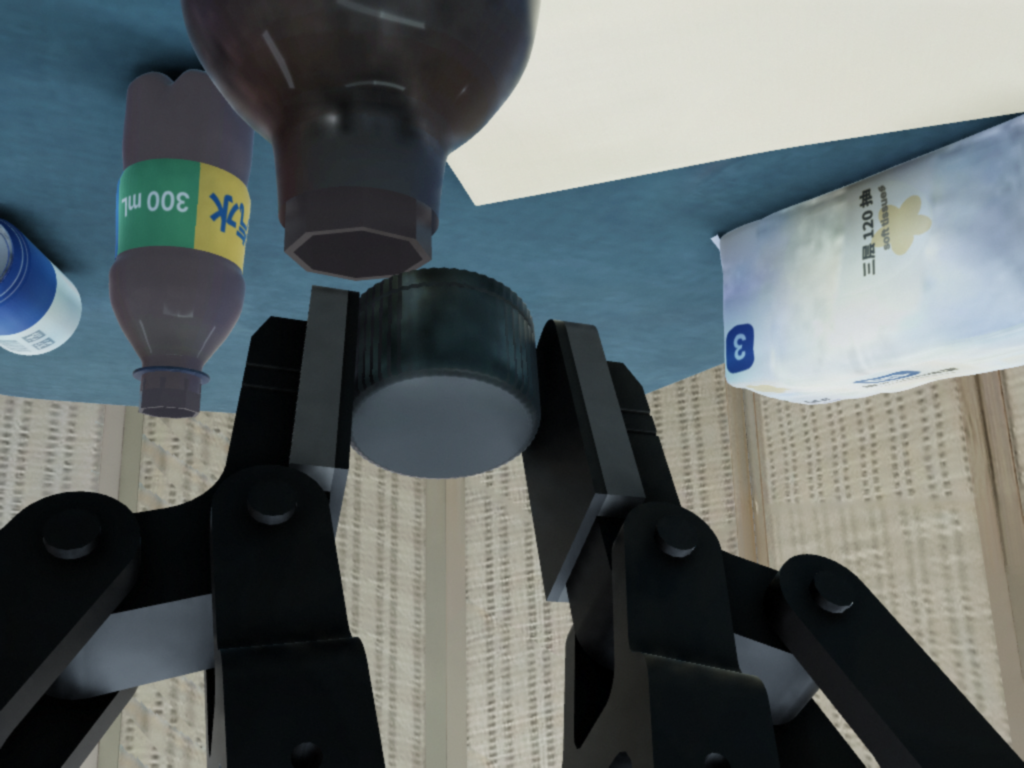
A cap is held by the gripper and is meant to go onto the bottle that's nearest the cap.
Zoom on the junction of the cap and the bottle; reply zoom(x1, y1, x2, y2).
zoom(170, 40, 660, 530)
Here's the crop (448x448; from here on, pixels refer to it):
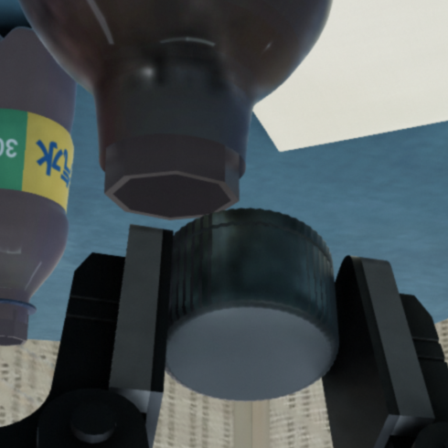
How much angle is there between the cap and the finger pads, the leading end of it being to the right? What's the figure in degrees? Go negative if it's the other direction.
-1
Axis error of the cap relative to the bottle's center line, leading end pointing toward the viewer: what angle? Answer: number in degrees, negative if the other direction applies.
-24
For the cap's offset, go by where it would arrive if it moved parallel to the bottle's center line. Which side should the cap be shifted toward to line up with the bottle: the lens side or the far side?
the far side
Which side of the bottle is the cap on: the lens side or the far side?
the lens side
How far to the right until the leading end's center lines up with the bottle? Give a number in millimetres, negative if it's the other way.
-13.5
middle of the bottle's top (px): x=171, y=197
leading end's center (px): x=246, y=267
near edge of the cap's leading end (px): x=251, y=206
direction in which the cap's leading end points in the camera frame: [-0.06, -0.79, 0.61]
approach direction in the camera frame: [-0.02, -0.97, 0.24]
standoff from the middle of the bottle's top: 15.6 mm
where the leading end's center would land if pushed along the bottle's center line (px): x=247, y=184
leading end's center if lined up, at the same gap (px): x=169, y=278
